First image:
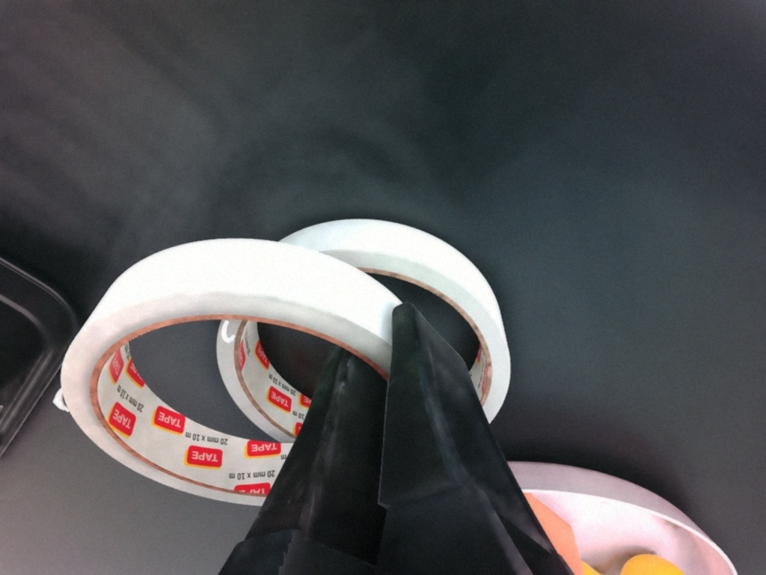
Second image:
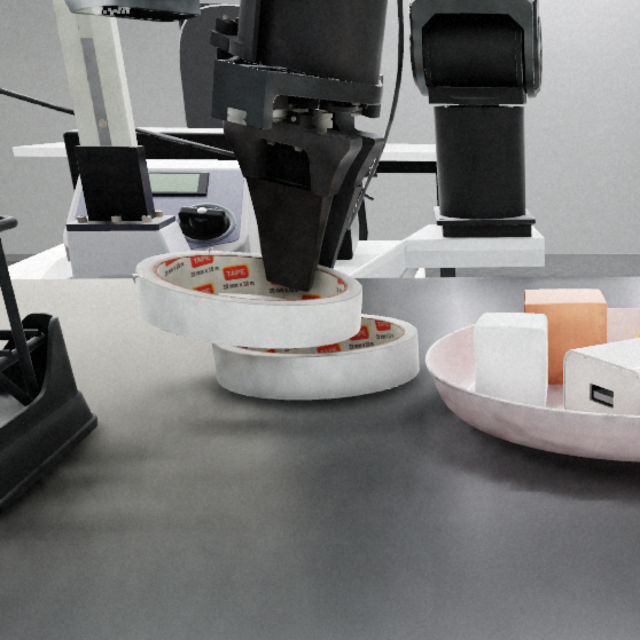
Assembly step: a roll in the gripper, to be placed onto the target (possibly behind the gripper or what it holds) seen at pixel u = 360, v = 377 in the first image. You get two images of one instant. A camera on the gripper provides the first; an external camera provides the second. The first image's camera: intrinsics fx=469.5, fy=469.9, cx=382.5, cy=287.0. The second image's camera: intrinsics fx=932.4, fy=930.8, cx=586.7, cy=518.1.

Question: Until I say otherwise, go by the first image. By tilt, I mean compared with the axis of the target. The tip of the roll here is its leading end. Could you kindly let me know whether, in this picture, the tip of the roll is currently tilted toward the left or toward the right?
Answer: The tip is tilted toward the left.

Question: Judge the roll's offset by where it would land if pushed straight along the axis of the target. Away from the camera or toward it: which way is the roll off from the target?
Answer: toward

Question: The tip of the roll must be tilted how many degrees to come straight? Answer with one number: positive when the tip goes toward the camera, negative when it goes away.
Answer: -5.9°

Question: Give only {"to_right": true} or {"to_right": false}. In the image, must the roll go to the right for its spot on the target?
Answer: {"to_right": true}
